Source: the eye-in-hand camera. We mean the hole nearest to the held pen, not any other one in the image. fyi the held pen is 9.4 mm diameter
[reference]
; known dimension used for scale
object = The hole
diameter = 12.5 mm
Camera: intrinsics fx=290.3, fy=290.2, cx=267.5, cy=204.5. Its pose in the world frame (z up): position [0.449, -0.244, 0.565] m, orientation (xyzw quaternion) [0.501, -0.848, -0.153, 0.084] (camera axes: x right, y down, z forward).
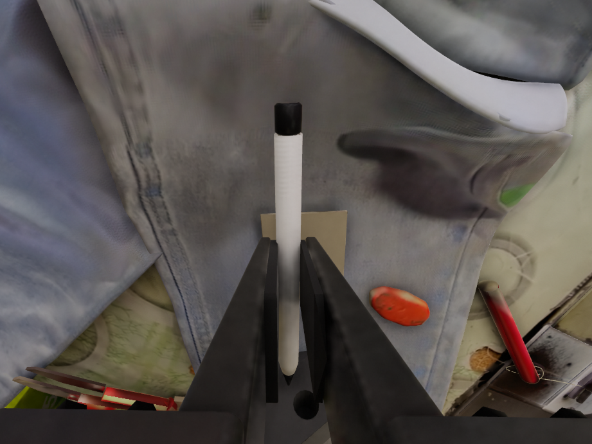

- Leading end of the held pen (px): (288, 385)
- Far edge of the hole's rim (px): (306, 390)
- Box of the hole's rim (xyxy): [293, 390, 318, 419]
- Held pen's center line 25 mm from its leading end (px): (288, 350)
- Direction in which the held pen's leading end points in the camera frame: [0.03, 0.92, 0.39]
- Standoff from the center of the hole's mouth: 4 mm
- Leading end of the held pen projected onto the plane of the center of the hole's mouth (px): (288, 388)

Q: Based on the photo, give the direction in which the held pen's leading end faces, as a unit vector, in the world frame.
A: [-0.89, 0.46, -0.06]

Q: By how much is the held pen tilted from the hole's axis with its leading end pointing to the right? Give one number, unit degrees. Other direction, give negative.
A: 1

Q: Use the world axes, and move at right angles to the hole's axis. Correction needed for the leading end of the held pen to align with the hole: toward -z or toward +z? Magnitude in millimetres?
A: 7 mm +z

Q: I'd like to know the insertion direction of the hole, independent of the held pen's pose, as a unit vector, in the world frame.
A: [-0.86, 0.43, -0.29]

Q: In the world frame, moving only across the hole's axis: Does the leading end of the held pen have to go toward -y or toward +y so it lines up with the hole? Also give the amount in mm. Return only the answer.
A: 6 mm -y

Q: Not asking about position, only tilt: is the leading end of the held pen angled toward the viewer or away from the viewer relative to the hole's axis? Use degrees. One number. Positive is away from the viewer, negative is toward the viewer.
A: -13

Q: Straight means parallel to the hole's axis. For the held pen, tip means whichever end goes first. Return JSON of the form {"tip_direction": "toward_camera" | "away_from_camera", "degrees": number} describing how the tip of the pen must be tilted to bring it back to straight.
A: {"tip_direction": "away_from_camera", "degrees": 13}

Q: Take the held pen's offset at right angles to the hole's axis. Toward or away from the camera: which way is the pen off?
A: Away from the camera

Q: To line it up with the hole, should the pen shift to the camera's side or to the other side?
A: the camera's side
